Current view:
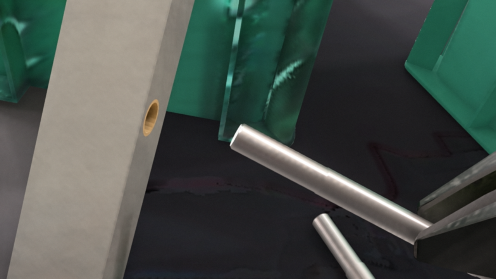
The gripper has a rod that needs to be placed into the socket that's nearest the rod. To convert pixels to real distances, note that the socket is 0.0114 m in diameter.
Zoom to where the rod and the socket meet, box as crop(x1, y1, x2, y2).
crop(80, 20, 320, 260)
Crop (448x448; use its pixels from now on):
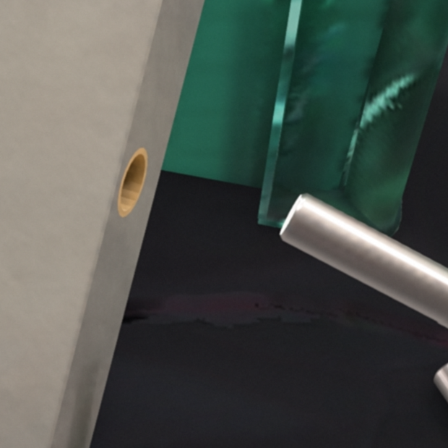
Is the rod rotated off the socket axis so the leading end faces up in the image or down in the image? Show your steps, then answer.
Leading end at x=290, y=214
30 mm back along its center line: x=427, y=287
If it were straight, that would be at x=444, y=261
The difference has a component of 30.0 px down in the image
At about 5.31 px/mm, that's 30.0 / 5.31 = 5.6 mm
Its tail end leans asin(5.6 / 30) = 11° that way, so its leading end points up in the image
Answer: up
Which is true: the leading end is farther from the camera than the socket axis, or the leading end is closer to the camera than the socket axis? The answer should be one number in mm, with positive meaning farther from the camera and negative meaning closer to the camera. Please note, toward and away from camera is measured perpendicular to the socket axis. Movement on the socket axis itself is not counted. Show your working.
Leading end at x=290, y=214, socket at x=133, y=182
Gap along the axis ≈ 30.9 mm
Pushed straight in, it lands at x=136, y=167
Its miss has a component of 0.8 px closer to the camera
Scale that way ≈ 1.58 px/mm
Offset = 0.8 / 1.58 = 0.5 mm
Answer: -0.5
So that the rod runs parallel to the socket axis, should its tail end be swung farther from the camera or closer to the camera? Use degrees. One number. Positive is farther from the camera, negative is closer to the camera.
-12
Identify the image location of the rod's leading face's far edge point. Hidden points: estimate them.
x=288, y=213
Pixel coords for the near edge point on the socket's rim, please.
x=124, y=180
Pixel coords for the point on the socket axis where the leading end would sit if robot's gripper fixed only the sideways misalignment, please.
x=286, y=229
